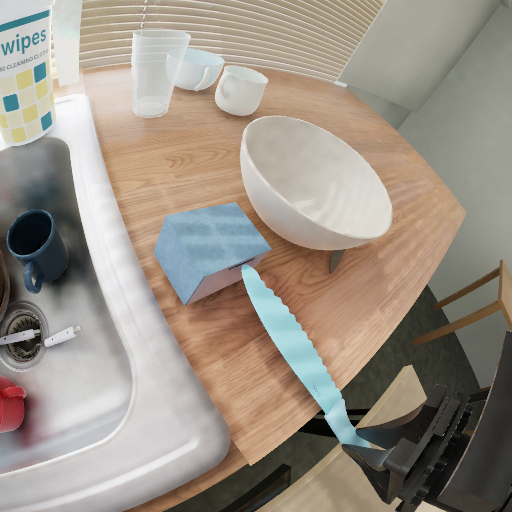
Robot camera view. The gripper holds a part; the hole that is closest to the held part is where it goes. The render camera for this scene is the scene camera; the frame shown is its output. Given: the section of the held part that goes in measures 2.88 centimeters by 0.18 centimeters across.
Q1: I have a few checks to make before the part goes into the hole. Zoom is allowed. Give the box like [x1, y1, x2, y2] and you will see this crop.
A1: [190, 250, 350, 410]
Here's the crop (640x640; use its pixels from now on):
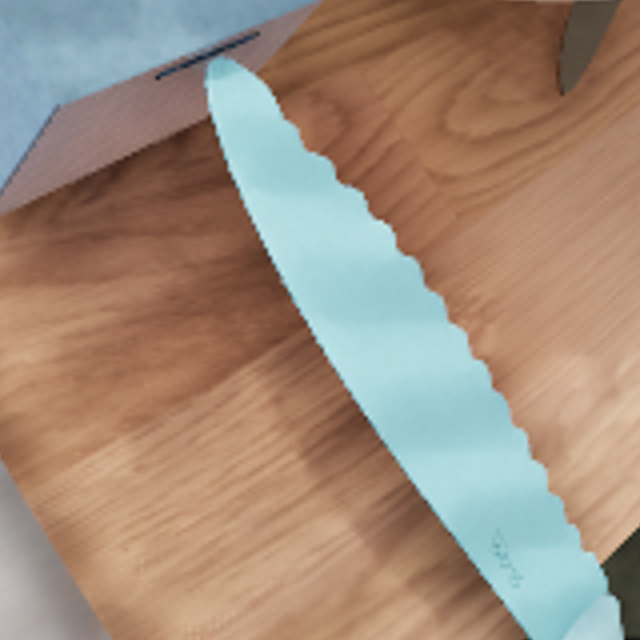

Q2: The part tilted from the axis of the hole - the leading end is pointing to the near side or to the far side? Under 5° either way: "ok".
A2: near side

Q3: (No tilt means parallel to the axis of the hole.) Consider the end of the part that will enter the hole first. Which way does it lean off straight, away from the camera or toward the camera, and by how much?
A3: Toward the camera, 14°

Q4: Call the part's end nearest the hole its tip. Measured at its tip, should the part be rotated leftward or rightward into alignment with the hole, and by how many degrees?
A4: Leftward, 5°

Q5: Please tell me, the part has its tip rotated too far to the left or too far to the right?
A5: Too far to the right.

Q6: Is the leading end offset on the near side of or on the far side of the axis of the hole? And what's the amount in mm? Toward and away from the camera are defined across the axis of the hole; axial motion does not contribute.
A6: Can't tell exactly from this view: somewhere between 5.0 mm to the near side and 9.0 mm to the far side. I'd look again from closer, or from another side.

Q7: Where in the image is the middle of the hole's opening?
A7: (210, 54)

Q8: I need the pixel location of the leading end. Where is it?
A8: (213, 59)

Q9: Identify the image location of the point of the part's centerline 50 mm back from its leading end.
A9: (341, 271)

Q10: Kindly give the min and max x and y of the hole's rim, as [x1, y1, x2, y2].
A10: [155, 30, 260, 79]

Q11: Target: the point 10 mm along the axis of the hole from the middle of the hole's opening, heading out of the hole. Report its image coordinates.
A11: (239, 94)

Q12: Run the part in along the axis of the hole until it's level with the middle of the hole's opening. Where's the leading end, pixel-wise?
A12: (210, 54)

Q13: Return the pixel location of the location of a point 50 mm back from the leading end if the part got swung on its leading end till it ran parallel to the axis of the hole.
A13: (363, 265)
